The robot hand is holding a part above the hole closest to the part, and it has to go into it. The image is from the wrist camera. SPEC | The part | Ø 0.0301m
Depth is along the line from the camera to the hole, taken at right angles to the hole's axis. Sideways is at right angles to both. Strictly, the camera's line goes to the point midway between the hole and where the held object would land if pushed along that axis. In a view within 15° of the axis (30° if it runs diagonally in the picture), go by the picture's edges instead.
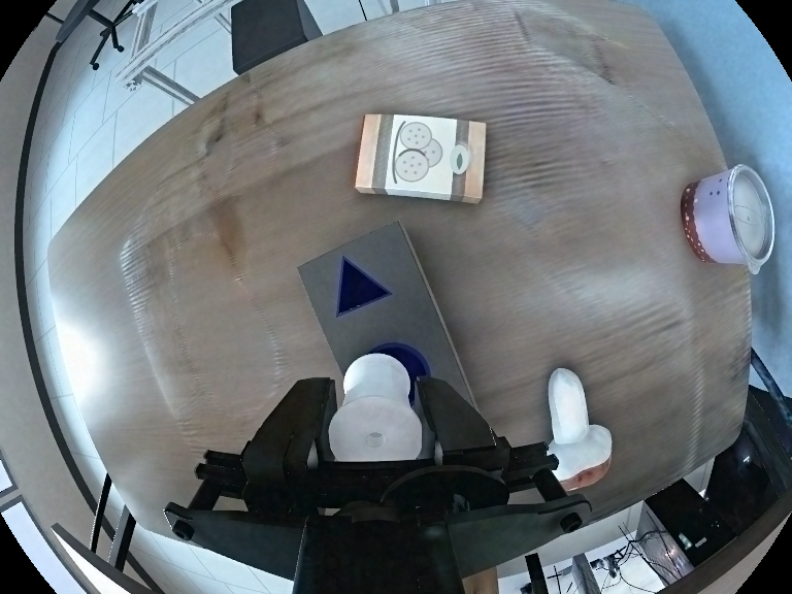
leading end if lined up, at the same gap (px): x=391, y=386
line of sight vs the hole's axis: 21°
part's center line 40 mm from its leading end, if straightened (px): x=356, y=425
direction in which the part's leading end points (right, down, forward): [-0.05, -0.09, 0.99]
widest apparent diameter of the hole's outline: 62 px
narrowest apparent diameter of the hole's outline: 57 px
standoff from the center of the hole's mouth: 11.9 mm
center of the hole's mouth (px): x=394, y=377
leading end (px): x=377, y=384
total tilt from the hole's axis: 10°
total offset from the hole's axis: 6.6 mm
